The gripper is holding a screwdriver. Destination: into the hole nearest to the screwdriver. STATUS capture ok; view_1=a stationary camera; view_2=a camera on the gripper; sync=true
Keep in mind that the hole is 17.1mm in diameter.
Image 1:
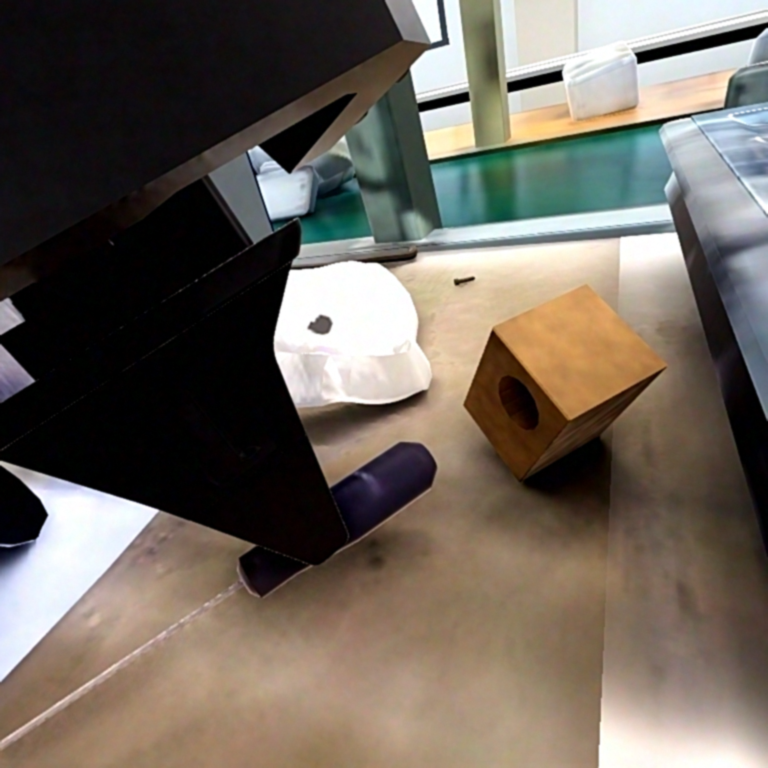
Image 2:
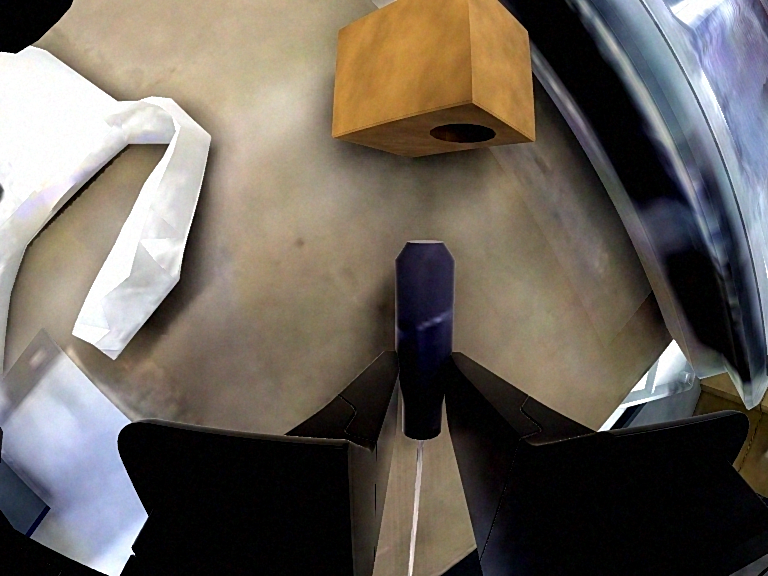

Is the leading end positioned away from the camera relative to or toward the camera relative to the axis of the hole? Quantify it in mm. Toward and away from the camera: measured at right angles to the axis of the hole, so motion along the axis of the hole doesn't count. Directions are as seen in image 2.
away, 4.6 mm
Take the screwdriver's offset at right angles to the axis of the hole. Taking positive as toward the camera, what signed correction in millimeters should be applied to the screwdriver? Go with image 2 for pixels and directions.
+4.6 mm
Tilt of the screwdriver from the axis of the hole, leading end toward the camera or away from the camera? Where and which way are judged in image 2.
toward
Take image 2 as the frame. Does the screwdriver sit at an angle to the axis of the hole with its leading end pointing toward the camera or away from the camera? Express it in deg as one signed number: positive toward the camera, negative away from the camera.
6
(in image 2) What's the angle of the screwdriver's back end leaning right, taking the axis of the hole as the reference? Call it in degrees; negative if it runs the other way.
1
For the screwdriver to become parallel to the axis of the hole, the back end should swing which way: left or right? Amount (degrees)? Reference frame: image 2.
left, 1°
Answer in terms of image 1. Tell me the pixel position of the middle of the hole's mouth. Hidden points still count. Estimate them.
(517, 403)
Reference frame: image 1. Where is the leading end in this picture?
(427, 456)
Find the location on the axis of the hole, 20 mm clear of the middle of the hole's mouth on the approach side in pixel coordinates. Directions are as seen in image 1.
(459, 433)
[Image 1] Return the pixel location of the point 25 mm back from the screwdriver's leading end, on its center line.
(353, 507)
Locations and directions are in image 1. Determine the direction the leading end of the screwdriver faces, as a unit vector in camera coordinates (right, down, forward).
[0.82, -0.50, 0.29]
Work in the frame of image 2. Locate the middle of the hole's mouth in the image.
(462, 133)
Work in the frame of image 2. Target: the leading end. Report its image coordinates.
(425, 241)
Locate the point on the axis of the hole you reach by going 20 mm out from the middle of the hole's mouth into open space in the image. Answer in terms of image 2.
(462, 211)
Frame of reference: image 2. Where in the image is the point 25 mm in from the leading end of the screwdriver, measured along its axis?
(424, 333)
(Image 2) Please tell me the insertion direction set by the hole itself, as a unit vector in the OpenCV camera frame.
[0.03, -0.99, -0.10]
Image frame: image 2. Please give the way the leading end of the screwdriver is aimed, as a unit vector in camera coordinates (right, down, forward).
[-0.01, -0.98, -0.21]
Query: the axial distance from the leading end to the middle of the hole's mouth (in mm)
27.8 mm
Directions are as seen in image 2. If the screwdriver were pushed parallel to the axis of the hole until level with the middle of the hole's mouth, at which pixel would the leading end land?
(427, 138)
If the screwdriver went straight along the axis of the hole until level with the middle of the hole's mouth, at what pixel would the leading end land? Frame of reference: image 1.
(505, 415)
